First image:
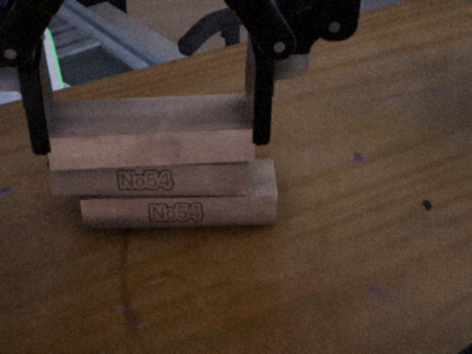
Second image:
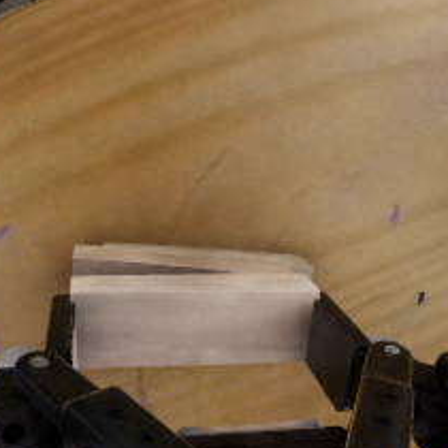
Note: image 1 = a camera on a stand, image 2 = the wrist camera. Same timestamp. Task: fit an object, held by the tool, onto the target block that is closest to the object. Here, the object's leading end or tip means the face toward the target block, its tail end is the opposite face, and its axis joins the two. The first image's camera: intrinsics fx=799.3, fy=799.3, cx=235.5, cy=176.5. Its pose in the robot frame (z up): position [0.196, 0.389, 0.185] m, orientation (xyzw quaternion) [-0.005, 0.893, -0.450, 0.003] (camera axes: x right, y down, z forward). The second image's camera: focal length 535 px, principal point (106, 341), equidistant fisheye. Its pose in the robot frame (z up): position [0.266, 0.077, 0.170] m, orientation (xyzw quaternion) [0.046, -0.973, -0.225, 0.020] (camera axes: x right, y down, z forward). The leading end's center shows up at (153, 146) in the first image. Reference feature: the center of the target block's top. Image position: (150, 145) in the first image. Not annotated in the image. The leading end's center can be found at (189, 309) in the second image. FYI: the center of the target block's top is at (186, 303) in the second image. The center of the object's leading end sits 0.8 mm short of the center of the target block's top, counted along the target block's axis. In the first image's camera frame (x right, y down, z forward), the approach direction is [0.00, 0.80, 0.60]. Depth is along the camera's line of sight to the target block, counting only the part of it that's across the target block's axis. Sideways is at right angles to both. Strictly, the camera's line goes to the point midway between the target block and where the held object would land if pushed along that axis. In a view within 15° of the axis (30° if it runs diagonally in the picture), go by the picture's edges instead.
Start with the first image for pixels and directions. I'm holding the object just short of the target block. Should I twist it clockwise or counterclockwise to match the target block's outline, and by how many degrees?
Clockwise, 6 degrees.

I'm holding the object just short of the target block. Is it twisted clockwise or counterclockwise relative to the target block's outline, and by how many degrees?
Counterclockwise, 6 degrees.

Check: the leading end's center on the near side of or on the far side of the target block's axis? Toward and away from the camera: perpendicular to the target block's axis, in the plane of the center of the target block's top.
near side

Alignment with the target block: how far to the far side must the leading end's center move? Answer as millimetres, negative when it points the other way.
1.8

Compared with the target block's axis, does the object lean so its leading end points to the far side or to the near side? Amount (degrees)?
far side, 1°
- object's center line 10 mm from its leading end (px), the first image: (151, 124)
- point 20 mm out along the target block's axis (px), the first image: (147, 100)
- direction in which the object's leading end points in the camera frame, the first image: [-0.01, 0.79, 0.61]
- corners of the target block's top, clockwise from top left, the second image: (71, 255), (304, 279), (287, 347), (65, 329)
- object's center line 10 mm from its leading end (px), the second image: (195, 323)
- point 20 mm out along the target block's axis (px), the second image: (197, 329)
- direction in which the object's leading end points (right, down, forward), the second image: [-0.03, -0.46, 0.89]
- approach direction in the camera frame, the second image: [-0.02, -0.44, 0.90]
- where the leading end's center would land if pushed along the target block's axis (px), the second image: (189, 308)
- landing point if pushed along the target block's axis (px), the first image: (153, 148)

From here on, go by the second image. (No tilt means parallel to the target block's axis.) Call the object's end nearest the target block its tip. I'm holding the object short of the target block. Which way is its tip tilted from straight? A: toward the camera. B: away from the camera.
A

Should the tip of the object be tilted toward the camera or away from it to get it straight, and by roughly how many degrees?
Away from the camera, 2°
